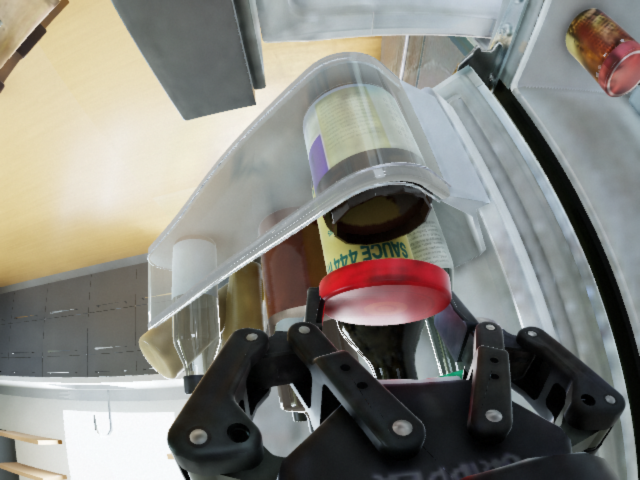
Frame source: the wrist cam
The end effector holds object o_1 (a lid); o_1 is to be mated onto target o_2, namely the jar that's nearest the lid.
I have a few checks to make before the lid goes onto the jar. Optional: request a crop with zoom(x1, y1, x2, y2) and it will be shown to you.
zoom(210, 100, 500, 390)
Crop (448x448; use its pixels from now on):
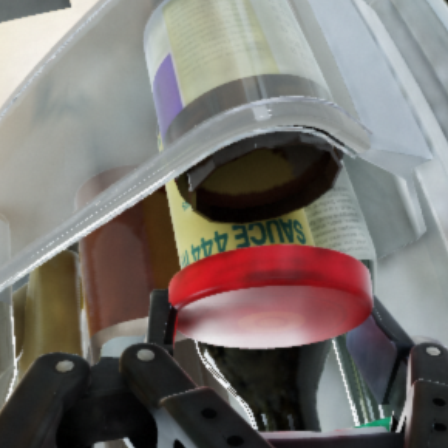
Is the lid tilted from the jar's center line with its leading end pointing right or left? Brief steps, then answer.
Leading end at [269, 289]
10 mm back along its center line: [271, 319]
If it were straight, that would be at [277, 319]
The difference has a component of 5.8 px left
At about 3.23 px/mm, that's 5.8 / 3.23 = 1.8 mm
Its tail end leans asin(1.8 / 10) = 10° that way, so its leading end points right
=> Right
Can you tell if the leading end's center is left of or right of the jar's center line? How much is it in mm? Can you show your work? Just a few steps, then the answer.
Leading end at [269, 289], jar at [267, 189]
Gap along the axis ≈ 38.9 mm
Pushed straight on, it lands at [241, 184]
Its miss has a component of 23.7 px left
Scale that way ≈ 2.81 px/mm
Offset = 23.7 / 2.81 = 8.4 mm
=> Left, 8.4 mm
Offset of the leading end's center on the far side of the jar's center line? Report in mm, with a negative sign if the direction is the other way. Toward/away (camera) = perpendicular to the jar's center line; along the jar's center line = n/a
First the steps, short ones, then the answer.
Leading end at [269, 289], jar at [267, 189]
Gap along the axis ≈ 38.9 mm
Pushed straight on, it lands at [241, 184]
Its miss has a component of 12.3 px toward the camera
Scale that way ≈ 1.28 px/mm
Offset = 12.3 / 1.28 = 9.6 mm
=> -9.6
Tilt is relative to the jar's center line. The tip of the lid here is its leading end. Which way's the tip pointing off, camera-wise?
Away from the camera.
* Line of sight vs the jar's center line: 64°
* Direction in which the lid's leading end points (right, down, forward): [0.03, -0.86, 0.50]
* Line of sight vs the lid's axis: 68°
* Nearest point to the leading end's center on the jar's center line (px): [296, 290]
